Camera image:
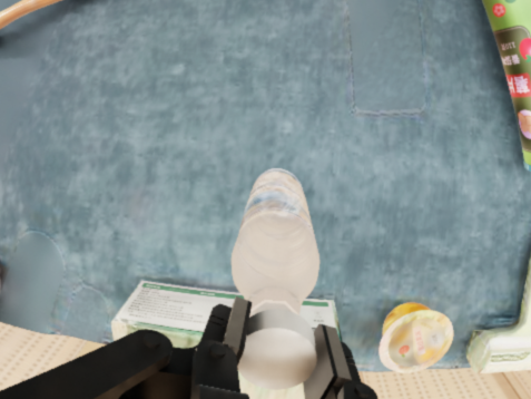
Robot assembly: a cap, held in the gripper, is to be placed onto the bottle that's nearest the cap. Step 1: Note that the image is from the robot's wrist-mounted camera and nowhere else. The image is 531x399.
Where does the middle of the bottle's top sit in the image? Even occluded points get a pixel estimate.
(273, 321)
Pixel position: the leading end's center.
(276, 340)
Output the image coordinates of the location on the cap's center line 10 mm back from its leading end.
(276, 356)
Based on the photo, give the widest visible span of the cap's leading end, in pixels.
76
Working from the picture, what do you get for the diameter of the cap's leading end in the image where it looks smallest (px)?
60
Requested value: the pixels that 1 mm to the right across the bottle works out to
2.2
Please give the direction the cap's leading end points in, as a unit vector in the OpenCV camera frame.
[0.01, -0.24, 0.97]
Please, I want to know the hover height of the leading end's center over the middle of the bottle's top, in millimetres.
20.9
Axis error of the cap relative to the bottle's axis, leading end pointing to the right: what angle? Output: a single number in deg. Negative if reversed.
0
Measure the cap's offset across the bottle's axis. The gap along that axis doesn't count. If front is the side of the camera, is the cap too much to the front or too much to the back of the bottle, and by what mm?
Too much to the front, 5.1 mm.
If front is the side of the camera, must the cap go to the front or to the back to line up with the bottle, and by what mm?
To the back, 5.1 mm.
